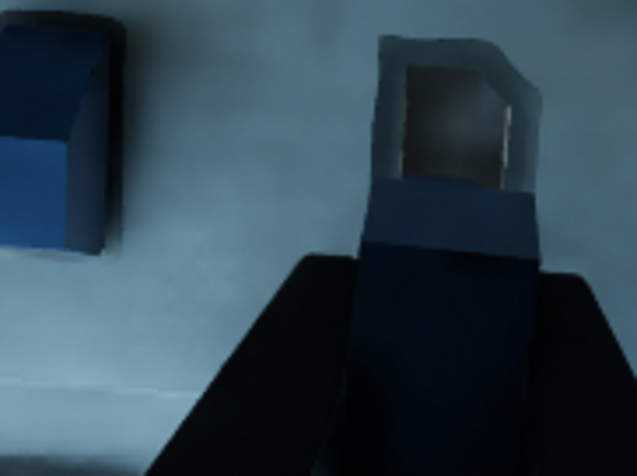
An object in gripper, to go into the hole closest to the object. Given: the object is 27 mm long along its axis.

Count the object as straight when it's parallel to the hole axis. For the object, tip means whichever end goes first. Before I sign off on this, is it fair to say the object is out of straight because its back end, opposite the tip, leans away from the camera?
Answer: No

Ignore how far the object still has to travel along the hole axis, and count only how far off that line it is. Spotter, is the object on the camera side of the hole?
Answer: No

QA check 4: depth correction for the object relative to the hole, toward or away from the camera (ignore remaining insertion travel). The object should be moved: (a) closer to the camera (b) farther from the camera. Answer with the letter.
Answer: a

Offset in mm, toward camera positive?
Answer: -1.8 mm
